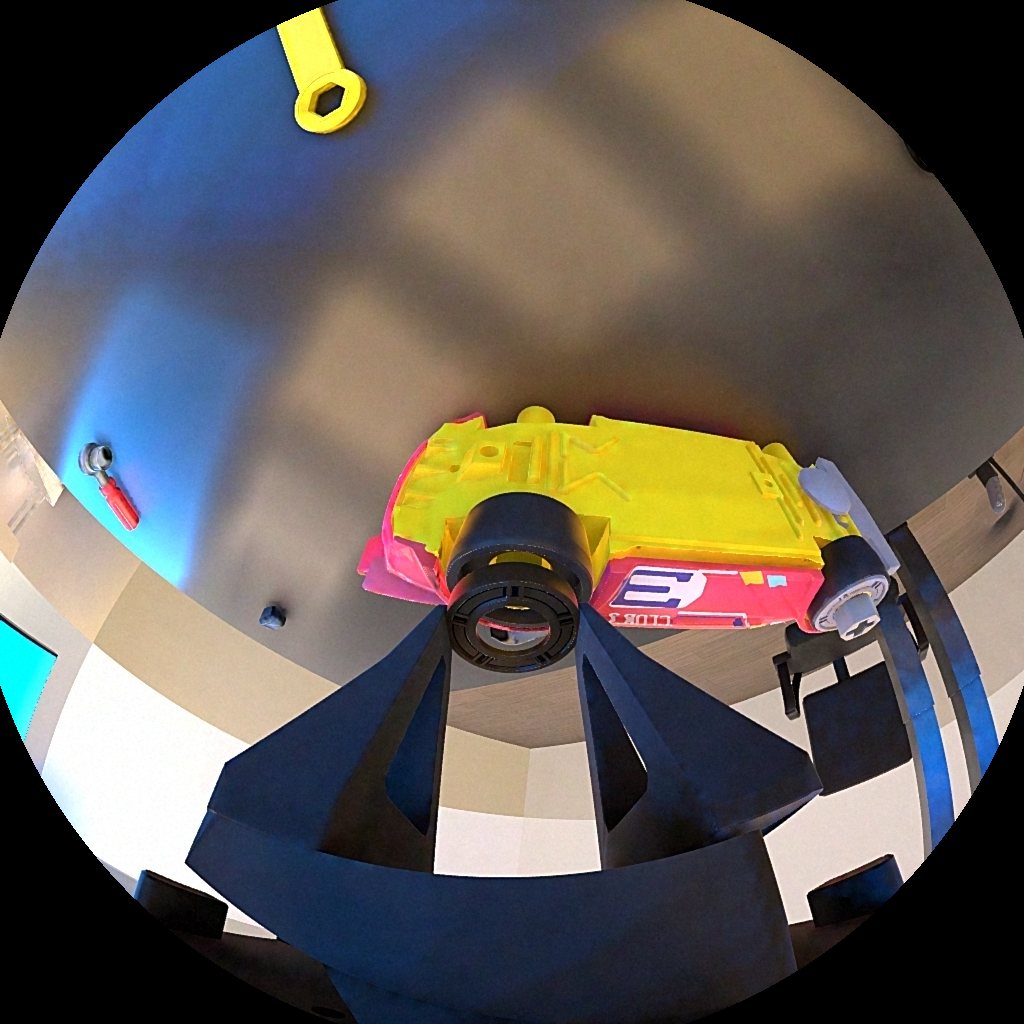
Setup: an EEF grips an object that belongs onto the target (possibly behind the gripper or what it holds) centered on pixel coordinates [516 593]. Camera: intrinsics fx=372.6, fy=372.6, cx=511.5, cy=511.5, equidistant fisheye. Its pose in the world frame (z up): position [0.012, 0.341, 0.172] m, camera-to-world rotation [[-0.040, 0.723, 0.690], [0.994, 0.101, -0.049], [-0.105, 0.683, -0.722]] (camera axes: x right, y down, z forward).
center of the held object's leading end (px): [512, 612]
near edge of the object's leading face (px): [516, 560]
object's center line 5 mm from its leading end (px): [512, 624]
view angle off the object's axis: 44.6°
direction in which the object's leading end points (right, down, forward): [-0.01, -0.49, 0.87]
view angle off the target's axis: 56.0°
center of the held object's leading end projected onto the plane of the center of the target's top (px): [515, 589]
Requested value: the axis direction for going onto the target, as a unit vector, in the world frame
[0.00, 0.00, -1.00]
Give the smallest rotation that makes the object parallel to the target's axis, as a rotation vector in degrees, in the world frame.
[6, 14, 0]
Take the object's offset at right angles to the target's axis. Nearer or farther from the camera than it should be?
nearer
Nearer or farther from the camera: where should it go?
farther
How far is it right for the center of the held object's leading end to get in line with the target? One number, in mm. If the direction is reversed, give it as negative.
1
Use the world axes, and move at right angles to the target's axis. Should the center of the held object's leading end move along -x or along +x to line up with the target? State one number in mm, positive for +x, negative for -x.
2
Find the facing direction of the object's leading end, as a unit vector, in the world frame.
[0.25, -0.10, -0.96]
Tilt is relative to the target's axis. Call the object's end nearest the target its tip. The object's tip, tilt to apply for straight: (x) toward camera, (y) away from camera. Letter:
x
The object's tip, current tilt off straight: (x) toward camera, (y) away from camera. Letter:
y
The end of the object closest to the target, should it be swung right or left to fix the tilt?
It should be swung right.
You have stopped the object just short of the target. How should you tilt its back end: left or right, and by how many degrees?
Left, 5.6°
